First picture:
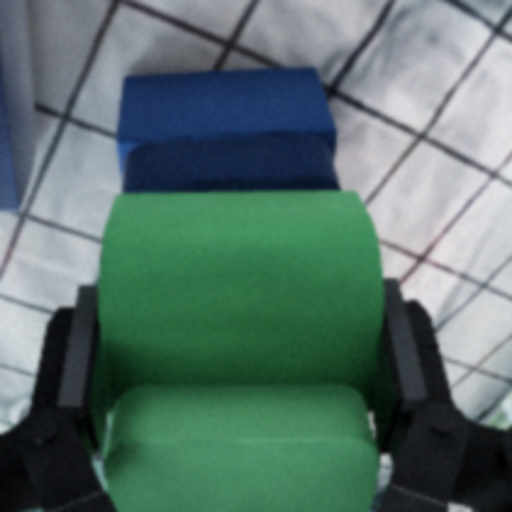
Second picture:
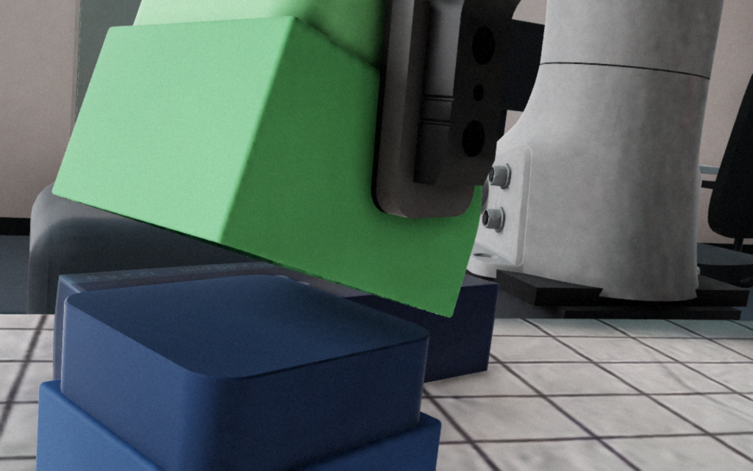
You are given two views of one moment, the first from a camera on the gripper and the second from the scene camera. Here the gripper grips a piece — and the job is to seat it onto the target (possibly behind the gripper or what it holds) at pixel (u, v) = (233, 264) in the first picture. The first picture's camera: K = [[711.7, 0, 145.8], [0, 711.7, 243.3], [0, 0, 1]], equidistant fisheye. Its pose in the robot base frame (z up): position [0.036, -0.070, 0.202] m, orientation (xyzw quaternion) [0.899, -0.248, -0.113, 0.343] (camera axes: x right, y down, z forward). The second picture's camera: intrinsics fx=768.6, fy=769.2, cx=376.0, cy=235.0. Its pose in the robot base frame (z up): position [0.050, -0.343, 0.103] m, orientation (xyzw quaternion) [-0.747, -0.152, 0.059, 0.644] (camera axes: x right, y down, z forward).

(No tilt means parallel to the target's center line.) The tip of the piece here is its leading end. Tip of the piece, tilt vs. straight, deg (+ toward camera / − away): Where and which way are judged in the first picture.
-18.0°
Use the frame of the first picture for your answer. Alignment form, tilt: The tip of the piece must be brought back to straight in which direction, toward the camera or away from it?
The tip must be brought back 18.0° toward the camera.
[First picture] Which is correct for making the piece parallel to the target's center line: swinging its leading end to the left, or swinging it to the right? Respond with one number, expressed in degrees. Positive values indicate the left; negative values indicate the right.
0.6
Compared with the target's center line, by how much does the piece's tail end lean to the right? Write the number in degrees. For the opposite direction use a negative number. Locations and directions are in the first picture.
-0.6
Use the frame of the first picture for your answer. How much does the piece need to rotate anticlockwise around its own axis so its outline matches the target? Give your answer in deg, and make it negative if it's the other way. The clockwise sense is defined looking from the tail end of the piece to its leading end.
1.2
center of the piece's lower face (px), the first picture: (237, 299)
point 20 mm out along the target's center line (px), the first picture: (237, 317)
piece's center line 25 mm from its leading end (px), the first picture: (239, 349)
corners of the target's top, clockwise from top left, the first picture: (114, 185), (347, 174), (328, 328), (137, 337)
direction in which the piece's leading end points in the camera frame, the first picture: [0.08, -0.42, 0.91]
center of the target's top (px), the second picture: (250, 314)
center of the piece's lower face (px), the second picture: (252, 256)
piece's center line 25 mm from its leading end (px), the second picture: (289, 143)
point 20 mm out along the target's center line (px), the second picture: (257, 221)
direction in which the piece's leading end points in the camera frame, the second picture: [-0.30, 0.95, -0.08]
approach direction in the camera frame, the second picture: [-0.11, 0.98, 0.16]
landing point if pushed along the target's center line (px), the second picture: (247, 315)
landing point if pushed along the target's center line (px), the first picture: (234, 266)
